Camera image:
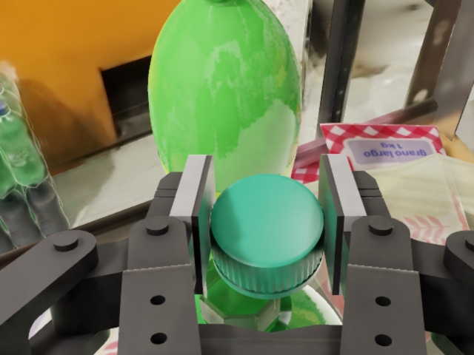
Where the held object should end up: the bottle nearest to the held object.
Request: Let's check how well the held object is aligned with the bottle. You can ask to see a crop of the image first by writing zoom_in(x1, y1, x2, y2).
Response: zoom_in(140, 130, 360, 350)
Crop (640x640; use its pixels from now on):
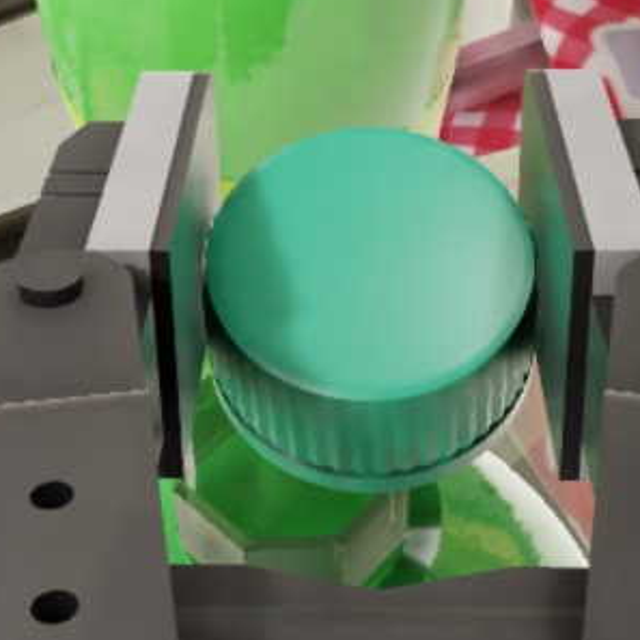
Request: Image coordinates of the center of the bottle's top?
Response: (288, 442)
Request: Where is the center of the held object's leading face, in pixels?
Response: (370, 345)
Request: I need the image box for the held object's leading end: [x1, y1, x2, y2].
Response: [210, 214, 531, 493]
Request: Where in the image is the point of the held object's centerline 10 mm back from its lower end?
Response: (369, 290)
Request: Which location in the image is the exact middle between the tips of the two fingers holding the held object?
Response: (369, 187)
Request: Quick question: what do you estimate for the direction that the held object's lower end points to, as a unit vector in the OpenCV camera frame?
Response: [0.05, 0.62, 0.79]
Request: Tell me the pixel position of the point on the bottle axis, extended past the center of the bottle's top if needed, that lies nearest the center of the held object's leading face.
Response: (285, 361)
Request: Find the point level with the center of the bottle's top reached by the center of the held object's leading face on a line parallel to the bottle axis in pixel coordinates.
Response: (368, 426)
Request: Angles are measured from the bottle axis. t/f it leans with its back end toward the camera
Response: true
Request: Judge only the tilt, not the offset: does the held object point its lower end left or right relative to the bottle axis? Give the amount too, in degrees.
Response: 1.3 degrees right
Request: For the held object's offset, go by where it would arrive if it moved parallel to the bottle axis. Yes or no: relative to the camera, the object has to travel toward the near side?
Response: Yes
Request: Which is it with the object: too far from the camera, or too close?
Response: Too far from the camera, 1.8 mm.
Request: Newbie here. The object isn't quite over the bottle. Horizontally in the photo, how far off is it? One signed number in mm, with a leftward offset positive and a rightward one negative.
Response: -8.3 mm
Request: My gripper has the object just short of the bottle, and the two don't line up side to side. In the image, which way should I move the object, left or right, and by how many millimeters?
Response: Left, 8.3 mm
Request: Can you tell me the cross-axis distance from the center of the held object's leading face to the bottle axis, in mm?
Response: 8.5
